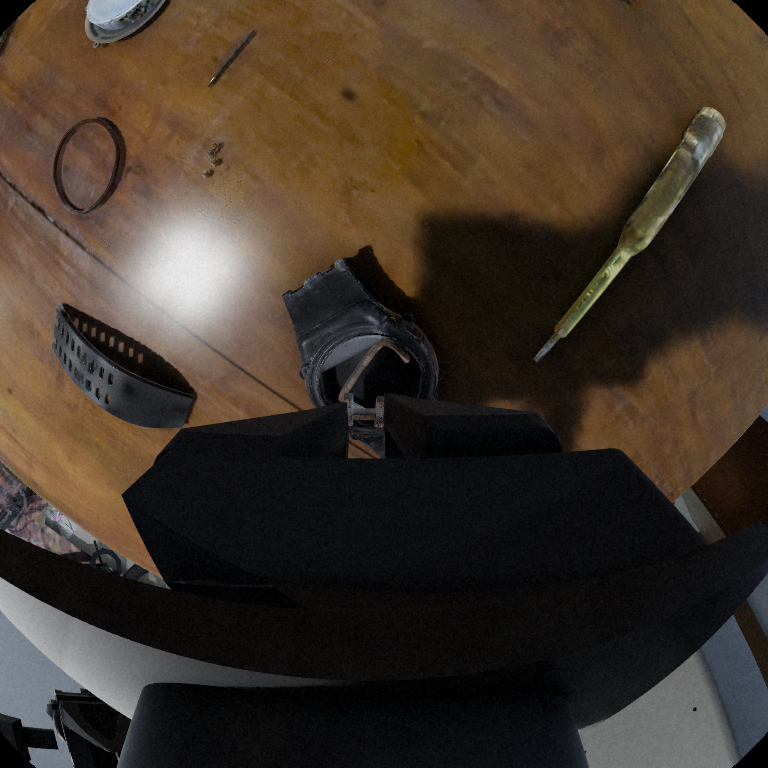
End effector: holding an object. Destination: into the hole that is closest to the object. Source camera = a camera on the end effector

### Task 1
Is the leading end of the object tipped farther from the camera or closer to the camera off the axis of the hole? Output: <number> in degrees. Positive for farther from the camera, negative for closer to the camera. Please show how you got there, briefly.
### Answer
Leading end at (364, 408)
10 mm back along its center line: (363, 428)
If it were straight, that would be at (363, 425)
The difference has a component of 3.0 px farther from the camera
At about 2.47 px/mm, that's 3.0 / 2.47 = 1.2 mm
Its tail end leans asin(1.2 / 10) = 7° that way, so its leading end points closer to the camera
Final answer: -7

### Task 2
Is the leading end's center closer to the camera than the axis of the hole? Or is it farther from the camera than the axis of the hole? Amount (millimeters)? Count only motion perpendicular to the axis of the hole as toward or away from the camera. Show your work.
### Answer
Leading end at (364, 408), hole at (371, 385)
Gap along the axis ≈ 3.7 mm
Pushed straight in, it lands at (364, 402)
Its miss has a component of 16.6 px farther from the camera
Scale that way ≈ 2.44 px/mm
Offset = 16.6 / 2.44 = 6.8 mm
Final answer: Farther, 6.8 mm

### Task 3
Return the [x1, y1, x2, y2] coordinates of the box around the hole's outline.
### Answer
[319, 337, 422, 427]
